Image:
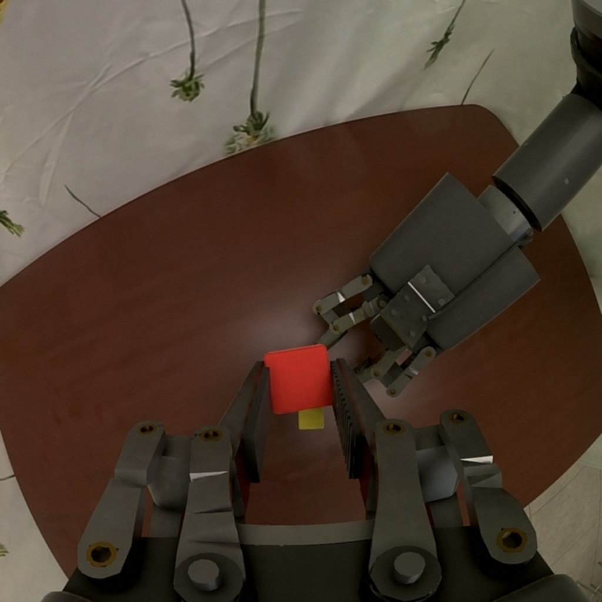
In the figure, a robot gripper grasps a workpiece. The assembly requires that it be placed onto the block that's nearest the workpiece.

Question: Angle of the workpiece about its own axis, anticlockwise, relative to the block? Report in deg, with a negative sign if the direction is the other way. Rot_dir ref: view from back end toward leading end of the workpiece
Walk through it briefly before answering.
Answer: Across its leading end, its midline runs from [271, 380] to [327, 371]
Matched to the block, that would run from [270, 377] to [328, 375]
So it's rolled about 7° anticlockwise
Answer: 7
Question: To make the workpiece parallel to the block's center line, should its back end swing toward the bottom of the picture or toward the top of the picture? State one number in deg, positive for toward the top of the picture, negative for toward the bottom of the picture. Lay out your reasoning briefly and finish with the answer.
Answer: Leading end at [299, 376]
10 mm back along its center line: [299, 378]
If it were straight, that would be at [299, 377]
The difference has a component of 1.2 px toward the bottom of the picture
At about 2.05 px/mm, that's 1.2 / 2.05 = 0.6 mm
Its back end leans asin(0.6 / 10) = 3° that way, so its leading end points toward the top of the picture
Answer: 3
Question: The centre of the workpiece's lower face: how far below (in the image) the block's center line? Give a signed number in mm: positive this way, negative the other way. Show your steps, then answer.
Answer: Leading end at [299, 376], block at [310, 404]
Gap along the axis ≈ 2.2 mm
Pushed straight on, it lands at [299, 376]
Its miss has a component of 27.9 px toward the top of the picture
Scale that way ≈ 1.87 px/mm
Offset = 27.9 / 1.87 = 14.9 mm
Answer: -14.9
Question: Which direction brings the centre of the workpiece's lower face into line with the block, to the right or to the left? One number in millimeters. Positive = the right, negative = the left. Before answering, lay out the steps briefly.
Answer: Leading end at [299, 376], block at [310, 404]
Gap along the axis ≈ 2.2 mm
Pushed straight on, it lands at [299, 376]
Its miss has a component of 11.0 px to the left
Scale that way ≈ 1.91 px/mm
Offset = 11.0 / 1.91 = 5.8 mm
Answer: 5.8
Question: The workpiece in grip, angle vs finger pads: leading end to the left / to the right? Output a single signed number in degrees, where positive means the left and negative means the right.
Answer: 0
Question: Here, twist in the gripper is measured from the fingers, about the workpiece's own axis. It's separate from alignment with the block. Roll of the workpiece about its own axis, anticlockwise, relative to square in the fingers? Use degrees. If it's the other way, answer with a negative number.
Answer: 7
